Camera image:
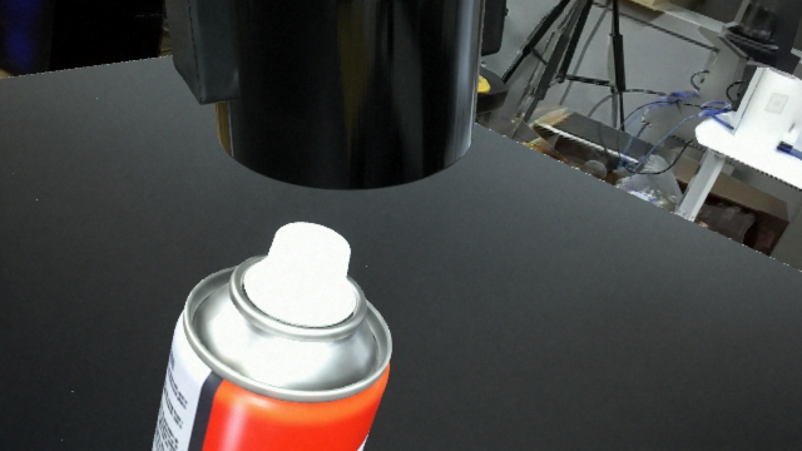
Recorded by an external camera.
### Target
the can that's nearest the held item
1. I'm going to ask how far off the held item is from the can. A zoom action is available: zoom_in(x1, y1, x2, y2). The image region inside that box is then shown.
zoom_in(130, 0, 520, 390)
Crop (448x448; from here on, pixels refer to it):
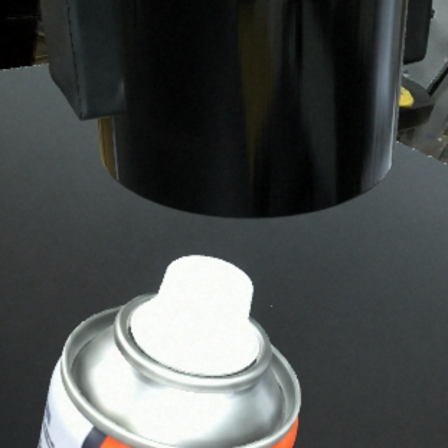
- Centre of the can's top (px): (211, 276)
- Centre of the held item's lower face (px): (249, 142)
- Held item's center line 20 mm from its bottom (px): (249, 36)
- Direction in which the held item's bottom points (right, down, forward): [-0.04, 0.82, 0.57]
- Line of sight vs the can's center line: 61°
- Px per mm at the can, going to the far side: 2.5
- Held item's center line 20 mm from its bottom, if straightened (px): (278, 36)
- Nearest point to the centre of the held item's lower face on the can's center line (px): (248, 142)
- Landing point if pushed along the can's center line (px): (212, 276)

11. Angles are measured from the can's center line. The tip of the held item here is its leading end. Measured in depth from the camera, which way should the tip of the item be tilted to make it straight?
Toward the camera

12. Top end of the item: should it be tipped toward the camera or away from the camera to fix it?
away

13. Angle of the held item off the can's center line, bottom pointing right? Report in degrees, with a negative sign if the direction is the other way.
14

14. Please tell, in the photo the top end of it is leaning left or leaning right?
left
